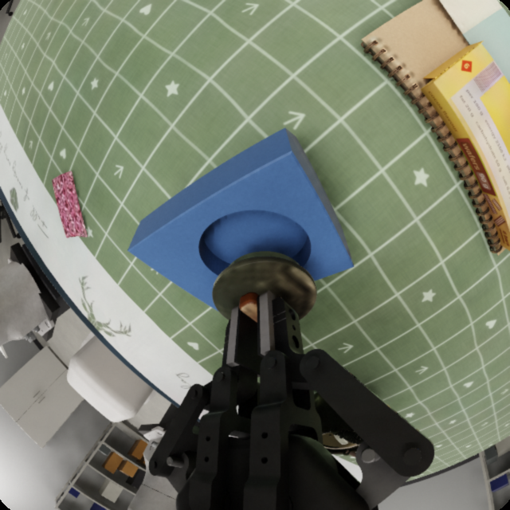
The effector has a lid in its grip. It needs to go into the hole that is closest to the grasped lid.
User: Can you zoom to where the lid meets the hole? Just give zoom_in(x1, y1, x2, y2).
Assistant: zoom_in(130, 140, 370, 380)
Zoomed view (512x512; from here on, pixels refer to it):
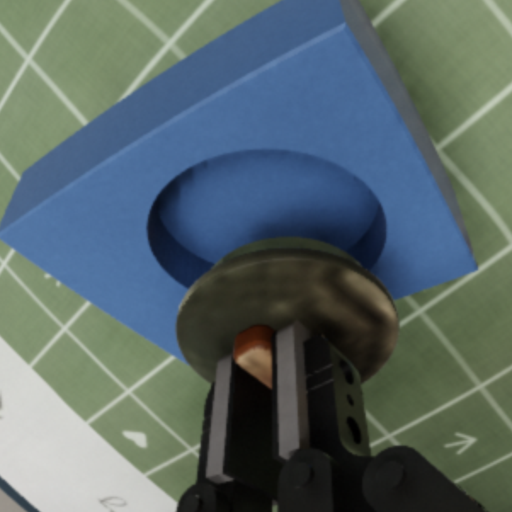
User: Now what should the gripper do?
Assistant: Tilt the lid's tail end 11 degrees away from the viewer, pivoting on its leading end. Shift the lid 5.4 mm to the left and 18.3 mm toward the viewer. Then push it straight in.
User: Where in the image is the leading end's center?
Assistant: (287,304)
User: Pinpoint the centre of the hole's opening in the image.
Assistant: (266,242)
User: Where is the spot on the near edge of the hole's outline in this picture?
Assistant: (263,148)
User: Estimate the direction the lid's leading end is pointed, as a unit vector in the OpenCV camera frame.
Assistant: [0.02, -0.63, 0.78]
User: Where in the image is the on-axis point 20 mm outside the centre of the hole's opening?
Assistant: (266,306)
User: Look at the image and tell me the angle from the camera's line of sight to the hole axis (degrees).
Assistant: 50
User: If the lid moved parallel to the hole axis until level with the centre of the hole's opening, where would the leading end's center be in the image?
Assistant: (286,283)
